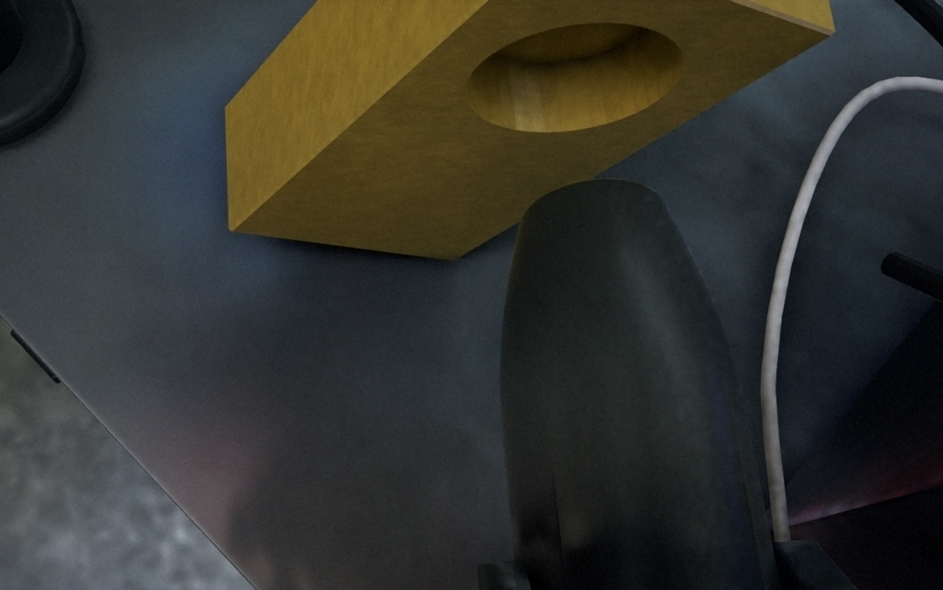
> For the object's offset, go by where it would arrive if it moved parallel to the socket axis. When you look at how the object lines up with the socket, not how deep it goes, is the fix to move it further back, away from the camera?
No
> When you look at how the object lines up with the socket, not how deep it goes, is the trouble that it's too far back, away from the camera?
Yes
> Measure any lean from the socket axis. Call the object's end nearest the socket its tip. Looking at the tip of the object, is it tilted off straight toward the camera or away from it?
Away
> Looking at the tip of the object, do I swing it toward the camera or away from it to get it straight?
Toward
